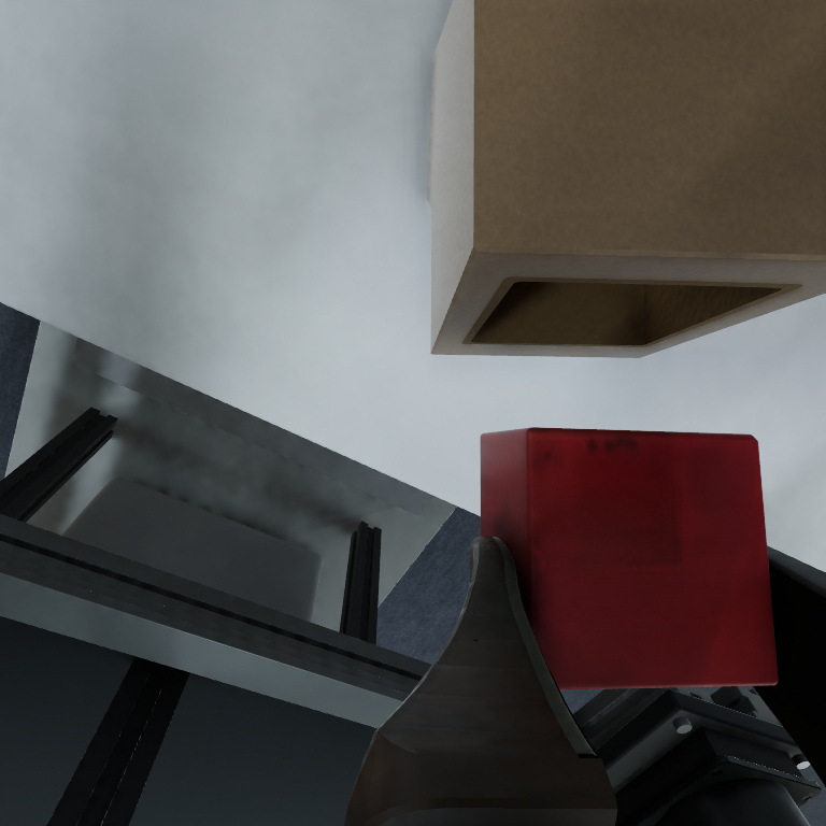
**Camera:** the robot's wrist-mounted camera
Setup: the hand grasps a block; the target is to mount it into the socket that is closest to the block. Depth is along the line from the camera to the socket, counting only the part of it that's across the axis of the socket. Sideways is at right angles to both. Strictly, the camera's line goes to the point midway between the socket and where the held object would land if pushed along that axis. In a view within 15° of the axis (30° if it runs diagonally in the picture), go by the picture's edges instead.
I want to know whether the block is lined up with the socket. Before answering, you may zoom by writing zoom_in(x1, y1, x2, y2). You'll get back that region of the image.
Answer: zoom_in(316, 200, 826, 710)
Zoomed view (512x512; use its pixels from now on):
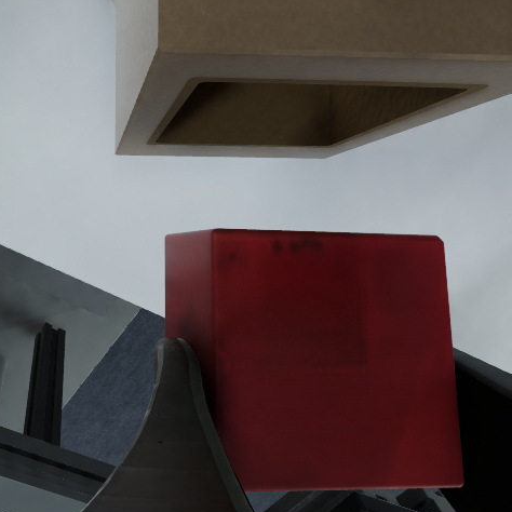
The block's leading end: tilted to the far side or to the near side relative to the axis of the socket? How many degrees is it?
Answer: 0°
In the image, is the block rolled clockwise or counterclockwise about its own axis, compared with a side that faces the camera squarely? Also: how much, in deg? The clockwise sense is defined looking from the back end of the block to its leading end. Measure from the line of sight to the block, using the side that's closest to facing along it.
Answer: clockwise, 24°
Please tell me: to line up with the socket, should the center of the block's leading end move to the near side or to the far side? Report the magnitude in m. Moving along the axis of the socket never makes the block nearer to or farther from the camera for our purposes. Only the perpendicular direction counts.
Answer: near side, 0.0047 m
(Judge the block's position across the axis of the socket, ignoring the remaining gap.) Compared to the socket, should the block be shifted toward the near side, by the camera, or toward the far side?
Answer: Toward the near side, 4.7 mm.
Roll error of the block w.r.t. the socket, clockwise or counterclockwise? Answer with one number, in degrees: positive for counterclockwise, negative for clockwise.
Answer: -1
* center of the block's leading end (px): (280, 232)
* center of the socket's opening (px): (279, 121)
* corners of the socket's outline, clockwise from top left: (199, 81), (475, 87), (328, 146), (154, 143)
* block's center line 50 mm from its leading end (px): (285, 437)
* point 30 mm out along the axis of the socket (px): (281, 244)
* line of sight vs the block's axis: 88°
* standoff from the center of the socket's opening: 0.0269 m
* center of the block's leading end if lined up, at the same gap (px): (280, 231)
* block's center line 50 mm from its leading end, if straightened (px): (283, 437)
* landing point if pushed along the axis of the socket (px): (279, 126)
